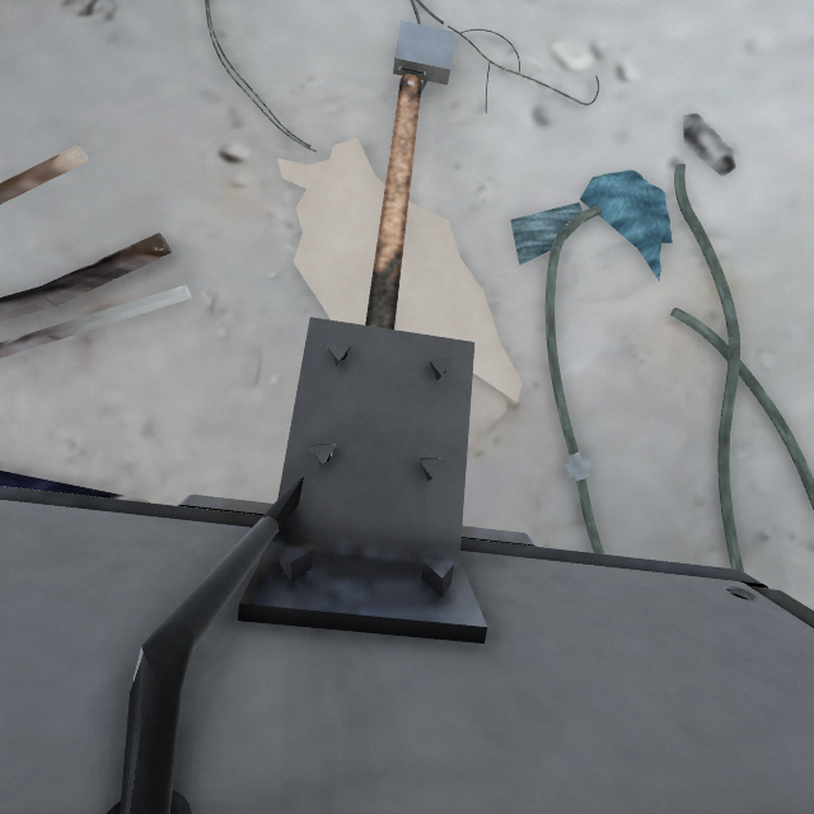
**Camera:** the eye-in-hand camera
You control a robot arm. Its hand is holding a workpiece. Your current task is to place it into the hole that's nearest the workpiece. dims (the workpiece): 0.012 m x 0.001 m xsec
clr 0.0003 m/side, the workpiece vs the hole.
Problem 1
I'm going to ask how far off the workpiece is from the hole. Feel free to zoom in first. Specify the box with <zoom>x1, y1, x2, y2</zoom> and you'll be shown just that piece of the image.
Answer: <zoom>360, 20, 490, 150</zoom>
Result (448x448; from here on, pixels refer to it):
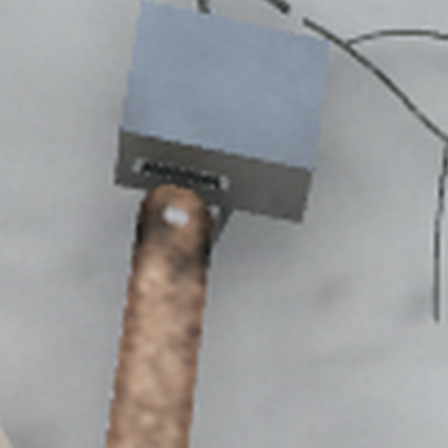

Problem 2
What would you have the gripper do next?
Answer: Swing the workpiece's rear end 7.5 degrees further from the camera, pivoting on its leading end. Shift the workpiece 1.7 mm nearer to the camera. Then push it straight in.

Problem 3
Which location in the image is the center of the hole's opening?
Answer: [181, 174]

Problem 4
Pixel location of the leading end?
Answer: [179, 190]

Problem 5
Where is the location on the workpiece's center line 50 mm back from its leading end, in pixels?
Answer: [152, 399]

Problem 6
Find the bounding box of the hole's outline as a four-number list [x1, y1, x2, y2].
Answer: [141, 161, 221, 187]

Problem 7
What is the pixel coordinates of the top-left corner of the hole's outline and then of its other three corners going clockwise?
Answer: [142, 161], [221, 177], [220, 187], [141, 171]

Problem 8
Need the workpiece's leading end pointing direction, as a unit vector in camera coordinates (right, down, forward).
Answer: [0.08, -0.90, 0.43]

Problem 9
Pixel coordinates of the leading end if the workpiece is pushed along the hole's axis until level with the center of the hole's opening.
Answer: [180, 184]

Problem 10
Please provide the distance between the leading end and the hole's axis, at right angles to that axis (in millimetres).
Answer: 1.7 mm
